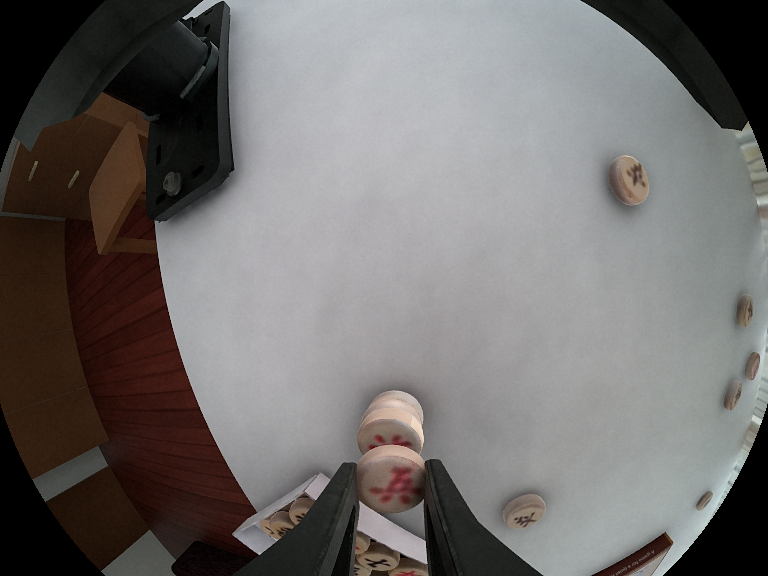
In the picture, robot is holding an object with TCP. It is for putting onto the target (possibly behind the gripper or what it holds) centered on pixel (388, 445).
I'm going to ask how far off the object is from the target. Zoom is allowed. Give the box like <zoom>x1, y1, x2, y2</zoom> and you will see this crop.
<zoom>340, 400, 480, 540</zoom>
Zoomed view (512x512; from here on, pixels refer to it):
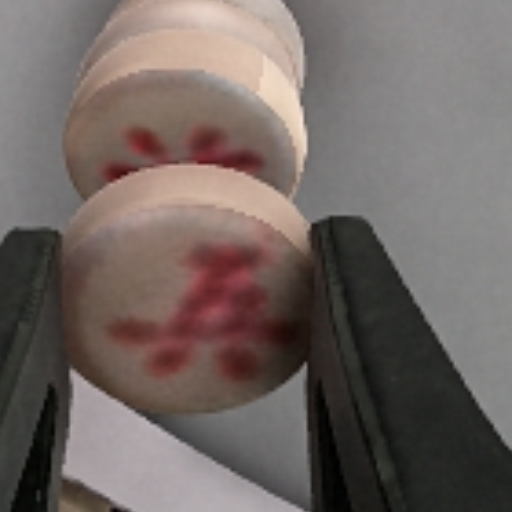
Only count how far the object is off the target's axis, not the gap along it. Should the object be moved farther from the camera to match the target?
No
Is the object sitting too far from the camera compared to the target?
Yes
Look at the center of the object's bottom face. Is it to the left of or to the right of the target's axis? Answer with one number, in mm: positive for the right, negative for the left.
3.0
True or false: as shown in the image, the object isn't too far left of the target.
True
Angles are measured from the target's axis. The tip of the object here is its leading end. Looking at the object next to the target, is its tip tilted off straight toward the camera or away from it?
Its tip is tilted off away from the camera.
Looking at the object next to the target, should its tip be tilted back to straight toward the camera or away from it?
Its tip should be tilted back toward the camera.
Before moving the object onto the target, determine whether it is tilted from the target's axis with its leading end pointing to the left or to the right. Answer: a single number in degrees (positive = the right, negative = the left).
-4.1
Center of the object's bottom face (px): (188, 269)
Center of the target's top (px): (179, 167)
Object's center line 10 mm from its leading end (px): (186, 319)
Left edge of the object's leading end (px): (59, 247)
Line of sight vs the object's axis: 30.3 deg
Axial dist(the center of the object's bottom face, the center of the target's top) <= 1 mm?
No
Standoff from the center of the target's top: 10.6 mm
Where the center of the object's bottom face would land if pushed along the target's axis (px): (199, 208)
